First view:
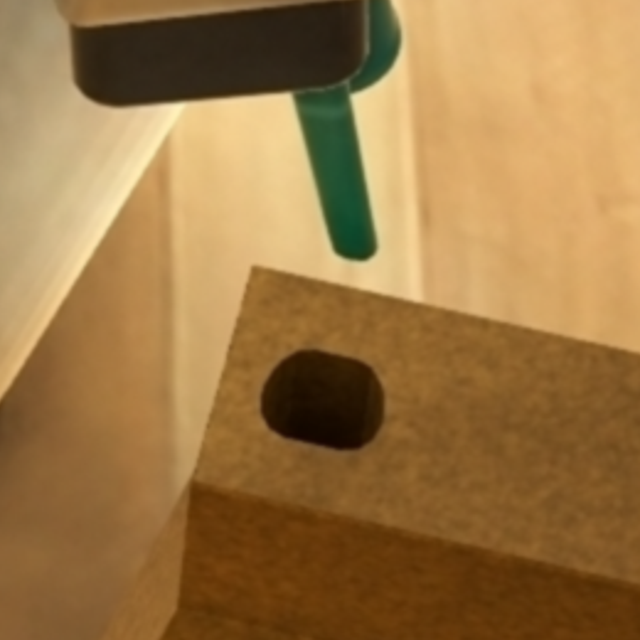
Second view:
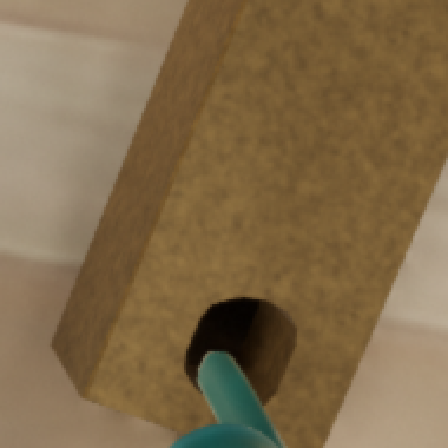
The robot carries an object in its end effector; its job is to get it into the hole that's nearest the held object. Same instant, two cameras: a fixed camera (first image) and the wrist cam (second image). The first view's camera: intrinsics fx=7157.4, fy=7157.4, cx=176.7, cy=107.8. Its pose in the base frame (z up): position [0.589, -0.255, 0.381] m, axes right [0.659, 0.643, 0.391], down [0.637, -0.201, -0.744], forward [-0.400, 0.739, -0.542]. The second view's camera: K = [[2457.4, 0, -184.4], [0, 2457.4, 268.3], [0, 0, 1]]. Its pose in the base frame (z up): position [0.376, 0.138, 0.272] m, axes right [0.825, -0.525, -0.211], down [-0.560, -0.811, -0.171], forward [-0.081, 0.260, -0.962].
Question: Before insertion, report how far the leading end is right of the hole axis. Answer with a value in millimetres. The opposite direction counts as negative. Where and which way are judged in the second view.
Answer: -5
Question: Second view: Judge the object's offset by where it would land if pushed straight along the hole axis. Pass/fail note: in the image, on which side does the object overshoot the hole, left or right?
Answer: Left
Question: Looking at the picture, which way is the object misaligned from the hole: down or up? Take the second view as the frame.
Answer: Up
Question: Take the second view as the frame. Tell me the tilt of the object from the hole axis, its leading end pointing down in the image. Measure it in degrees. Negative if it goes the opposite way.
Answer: -11
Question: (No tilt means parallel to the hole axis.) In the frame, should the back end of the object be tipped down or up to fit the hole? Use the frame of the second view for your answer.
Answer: up
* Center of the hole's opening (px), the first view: (324, 399)
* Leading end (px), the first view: (357, 253)
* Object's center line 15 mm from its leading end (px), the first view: (335, 151)
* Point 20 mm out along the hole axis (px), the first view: (342, 259)
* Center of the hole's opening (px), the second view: (239, 352)
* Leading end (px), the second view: (212, 364)
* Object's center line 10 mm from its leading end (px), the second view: (240, 421)
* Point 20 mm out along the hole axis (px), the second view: (296, 417)
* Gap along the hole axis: 13 mm
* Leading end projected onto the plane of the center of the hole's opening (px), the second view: (181, 326)
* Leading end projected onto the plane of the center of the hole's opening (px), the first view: (345, 342)
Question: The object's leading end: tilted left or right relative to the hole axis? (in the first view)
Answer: Right
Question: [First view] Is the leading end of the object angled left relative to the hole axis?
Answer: No
